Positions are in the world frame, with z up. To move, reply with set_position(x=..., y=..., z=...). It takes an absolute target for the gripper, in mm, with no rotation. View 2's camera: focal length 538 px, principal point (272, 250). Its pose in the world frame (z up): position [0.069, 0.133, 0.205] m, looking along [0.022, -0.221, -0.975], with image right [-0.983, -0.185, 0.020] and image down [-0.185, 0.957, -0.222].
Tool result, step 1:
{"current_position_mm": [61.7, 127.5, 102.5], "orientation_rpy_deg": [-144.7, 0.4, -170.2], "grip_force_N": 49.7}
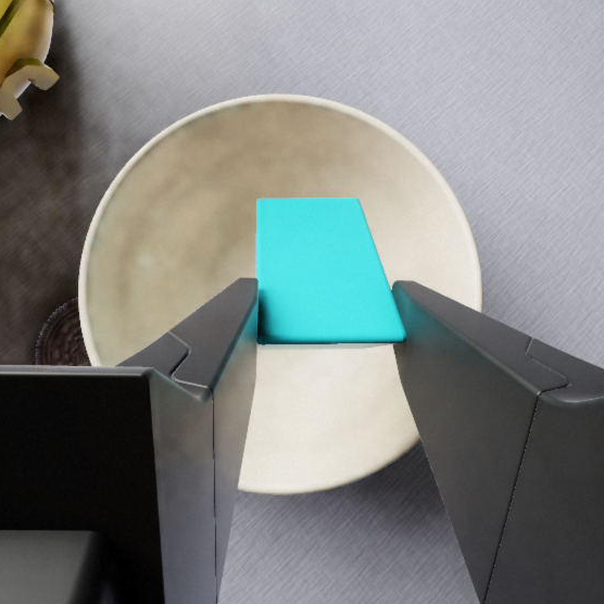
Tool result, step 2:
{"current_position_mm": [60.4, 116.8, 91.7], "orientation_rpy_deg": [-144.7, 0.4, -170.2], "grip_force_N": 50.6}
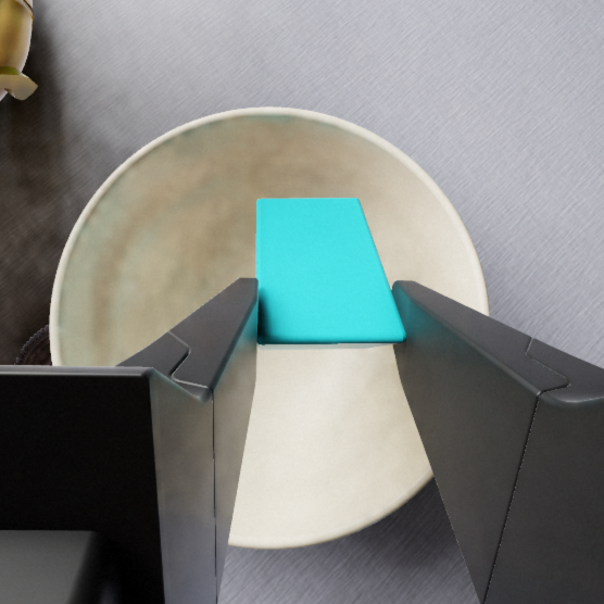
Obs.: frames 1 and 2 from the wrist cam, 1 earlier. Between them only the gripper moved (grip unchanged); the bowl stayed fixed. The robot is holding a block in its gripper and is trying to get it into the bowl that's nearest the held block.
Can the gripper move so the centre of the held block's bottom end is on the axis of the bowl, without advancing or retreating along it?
set_position(x=68.7, y=127.8, z=91.7)
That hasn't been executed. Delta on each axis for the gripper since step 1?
[-1.3, -10.7, -10.8]
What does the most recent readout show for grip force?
50.6 N
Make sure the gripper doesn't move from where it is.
set_position(x=60.4, y=116.8, z=91.7)
